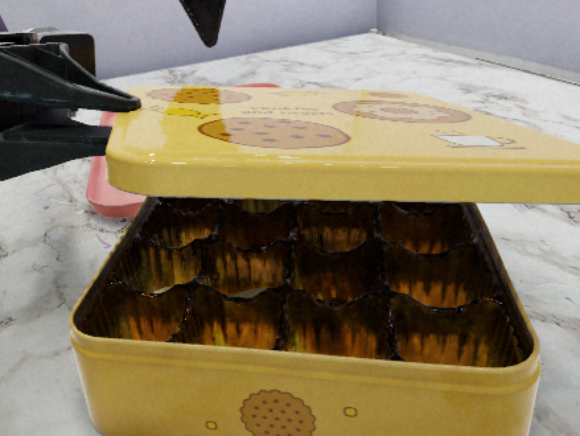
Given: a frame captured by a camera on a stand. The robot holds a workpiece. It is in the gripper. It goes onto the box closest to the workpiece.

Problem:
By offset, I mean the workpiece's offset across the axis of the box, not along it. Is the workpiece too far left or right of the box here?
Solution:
right

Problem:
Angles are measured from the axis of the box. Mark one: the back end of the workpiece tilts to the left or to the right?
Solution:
right

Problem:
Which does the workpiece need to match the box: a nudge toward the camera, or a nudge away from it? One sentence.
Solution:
It needs a nudge toward the camera.

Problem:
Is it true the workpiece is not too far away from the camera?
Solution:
No

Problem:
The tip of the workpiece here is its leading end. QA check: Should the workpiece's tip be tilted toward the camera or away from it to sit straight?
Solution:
The tip should be tilted 8° away from the camera.
